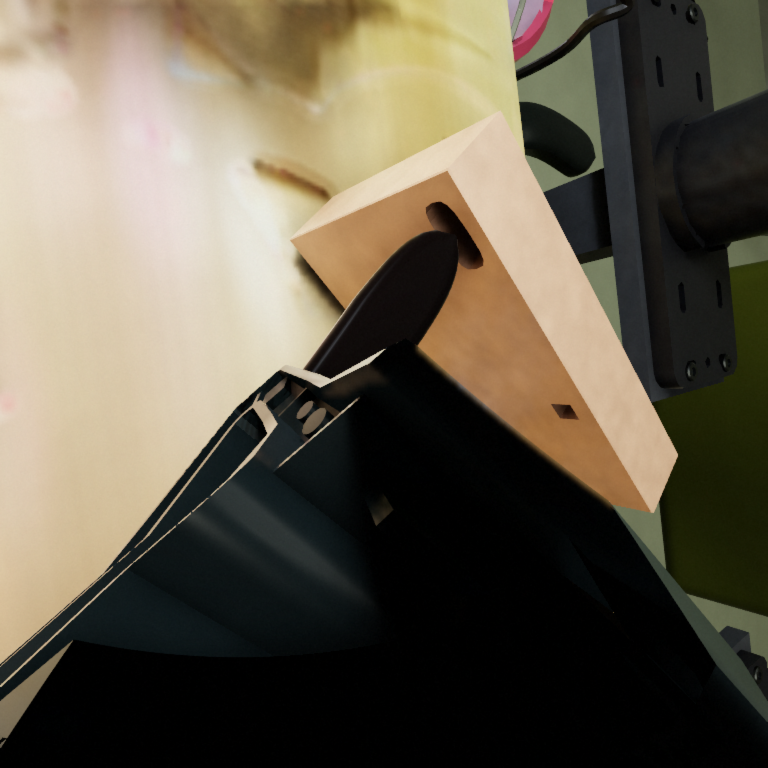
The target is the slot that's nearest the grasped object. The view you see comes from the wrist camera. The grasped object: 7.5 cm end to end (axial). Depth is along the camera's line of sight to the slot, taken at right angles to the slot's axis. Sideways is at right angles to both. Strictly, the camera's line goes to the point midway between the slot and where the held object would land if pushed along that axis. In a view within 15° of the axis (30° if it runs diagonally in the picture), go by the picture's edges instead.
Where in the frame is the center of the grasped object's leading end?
x=447, y=239
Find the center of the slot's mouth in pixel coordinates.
x=454, y=237
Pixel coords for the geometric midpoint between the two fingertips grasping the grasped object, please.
x=298, y=432
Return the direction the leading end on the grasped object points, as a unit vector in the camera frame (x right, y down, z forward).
[0.55, -0.75, 0.37]
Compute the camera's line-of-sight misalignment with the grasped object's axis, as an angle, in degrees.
52°
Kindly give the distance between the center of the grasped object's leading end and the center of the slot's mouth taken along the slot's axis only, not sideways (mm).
6.5 mm
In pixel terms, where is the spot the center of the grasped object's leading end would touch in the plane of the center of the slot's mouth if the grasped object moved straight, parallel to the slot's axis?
x=463, y=221
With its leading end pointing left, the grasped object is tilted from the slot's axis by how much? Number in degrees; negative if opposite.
2
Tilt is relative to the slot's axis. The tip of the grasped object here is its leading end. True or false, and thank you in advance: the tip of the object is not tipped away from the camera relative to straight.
True
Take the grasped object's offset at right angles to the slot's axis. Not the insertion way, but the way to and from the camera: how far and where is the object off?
5.5 mm too close to the camera
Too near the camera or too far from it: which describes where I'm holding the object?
Too near the camera.
